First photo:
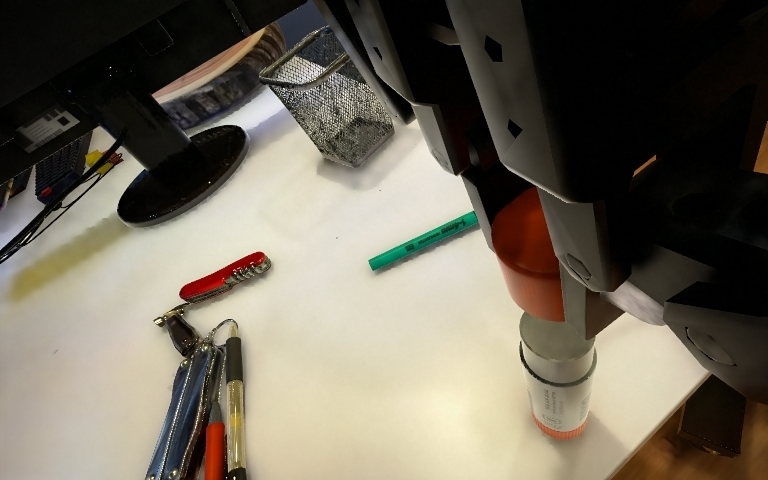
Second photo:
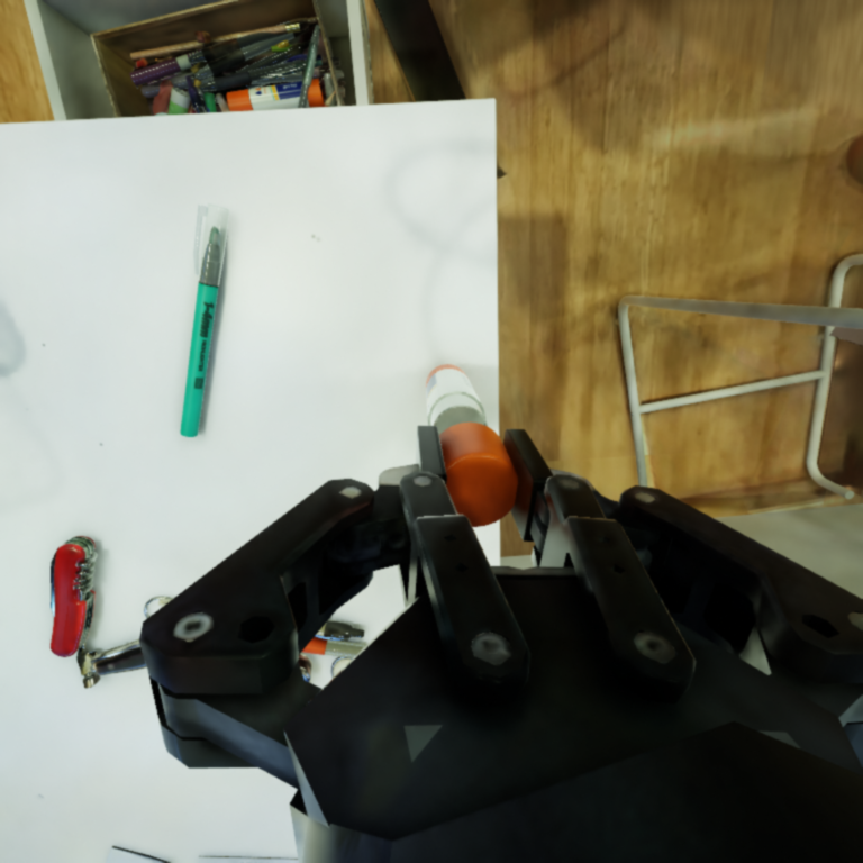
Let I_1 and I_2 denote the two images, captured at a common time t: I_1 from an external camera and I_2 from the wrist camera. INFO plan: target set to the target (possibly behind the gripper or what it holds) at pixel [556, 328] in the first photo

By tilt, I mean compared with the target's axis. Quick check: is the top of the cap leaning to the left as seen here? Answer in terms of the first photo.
Yes.
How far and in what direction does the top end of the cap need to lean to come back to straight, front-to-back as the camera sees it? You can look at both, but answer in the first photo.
6° away from the camera
